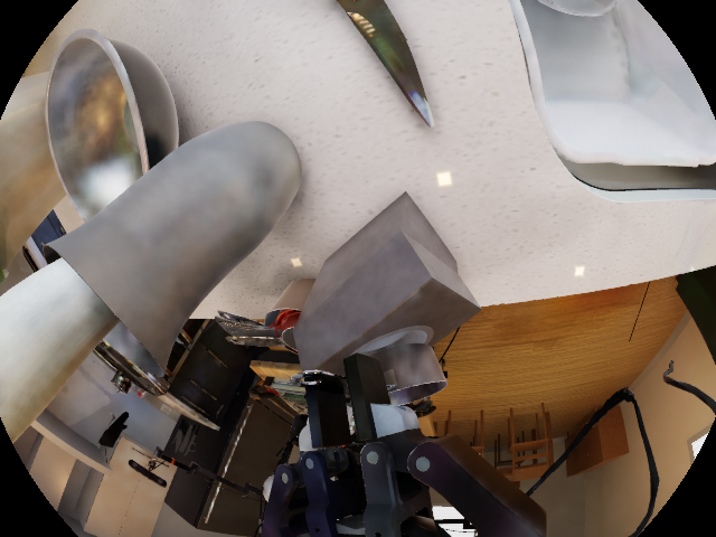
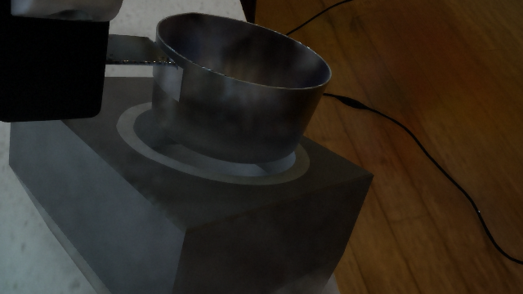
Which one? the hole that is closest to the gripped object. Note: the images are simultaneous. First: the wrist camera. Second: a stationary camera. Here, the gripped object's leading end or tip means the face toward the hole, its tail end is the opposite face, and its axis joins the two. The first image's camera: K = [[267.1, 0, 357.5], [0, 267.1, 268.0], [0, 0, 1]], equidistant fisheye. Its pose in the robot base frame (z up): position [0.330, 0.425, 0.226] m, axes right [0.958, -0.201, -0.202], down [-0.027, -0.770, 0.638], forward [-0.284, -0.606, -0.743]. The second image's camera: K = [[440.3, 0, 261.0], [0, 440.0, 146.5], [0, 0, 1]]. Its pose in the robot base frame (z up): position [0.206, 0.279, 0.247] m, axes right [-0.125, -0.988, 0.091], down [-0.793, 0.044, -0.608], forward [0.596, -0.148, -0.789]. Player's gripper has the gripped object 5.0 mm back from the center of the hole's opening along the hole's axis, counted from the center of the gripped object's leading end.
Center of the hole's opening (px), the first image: (389, 352)
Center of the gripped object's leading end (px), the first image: (395, 359)
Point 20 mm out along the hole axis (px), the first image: (401, 378)
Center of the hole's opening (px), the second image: (216, 136)
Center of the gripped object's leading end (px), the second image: (226, 121)
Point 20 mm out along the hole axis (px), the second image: (229, 80)
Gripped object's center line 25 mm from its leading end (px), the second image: (244, 54)
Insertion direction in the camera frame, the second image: [-0.25, 0.90, 0.36]
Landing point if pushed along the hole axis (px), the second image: (223, 135)
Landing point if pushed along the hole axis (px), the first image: (393, 352)

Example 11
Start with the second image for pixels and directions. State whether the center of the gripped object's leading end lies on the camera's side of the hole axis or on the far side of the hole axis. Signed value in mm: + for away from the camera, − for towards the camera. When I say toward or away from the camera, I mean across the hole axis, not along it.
2.8

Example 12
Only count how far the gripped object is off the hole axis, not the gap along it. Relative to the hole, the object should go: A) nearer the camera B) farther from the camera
A

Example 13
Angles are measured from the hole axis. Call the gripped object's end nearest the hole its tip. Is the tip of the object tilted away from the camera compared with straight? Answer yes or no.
yes

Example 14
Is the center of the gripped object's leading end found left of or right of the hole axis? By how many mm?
Right, 2.2 mm

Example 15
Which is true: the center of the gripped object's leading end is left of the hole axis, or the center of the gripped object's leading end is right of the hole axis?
Right
